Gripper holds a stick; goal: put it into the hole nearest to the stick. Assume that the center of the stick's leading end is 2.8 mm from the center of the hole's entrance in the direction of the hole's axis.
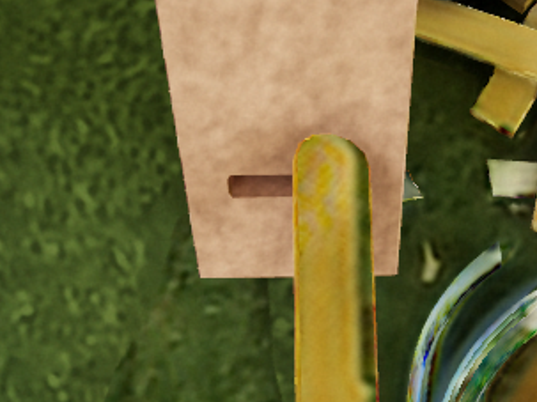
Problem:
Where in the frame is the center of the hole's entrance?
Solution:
[270, 186]
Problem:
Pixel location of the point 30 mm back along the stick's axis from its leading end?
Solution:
[336, 356]
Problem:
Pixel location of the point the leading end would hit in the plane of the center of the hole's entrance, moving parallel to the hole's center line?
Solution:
[330, 122]
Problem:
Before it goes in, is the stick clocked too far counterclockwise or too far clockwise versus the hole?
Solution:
clockwise
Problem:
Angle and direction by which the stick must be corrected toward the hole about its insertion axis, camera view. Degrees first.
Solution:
12° counterclockwise
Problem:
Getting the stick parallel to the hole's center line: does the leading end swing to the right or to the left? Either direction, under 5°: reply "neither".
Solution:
neither
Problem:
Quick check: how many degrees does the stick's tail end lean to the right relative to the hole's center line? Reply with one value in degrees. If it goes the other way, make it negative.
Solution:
0
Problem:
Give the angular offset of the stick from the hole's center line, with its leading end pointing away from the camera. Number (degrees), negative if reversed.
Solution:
-16
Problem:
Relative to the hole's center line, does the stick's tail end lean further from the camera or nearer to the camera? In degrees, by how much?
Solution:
Further, 16°
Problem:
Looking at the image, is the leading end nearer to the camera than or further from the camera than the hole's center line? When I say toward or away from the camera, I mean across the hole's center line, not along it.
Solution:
Nearer
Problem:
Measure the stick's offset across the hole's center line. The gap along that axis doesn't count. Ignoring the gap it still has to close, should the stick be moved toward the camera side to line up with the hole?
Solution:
No
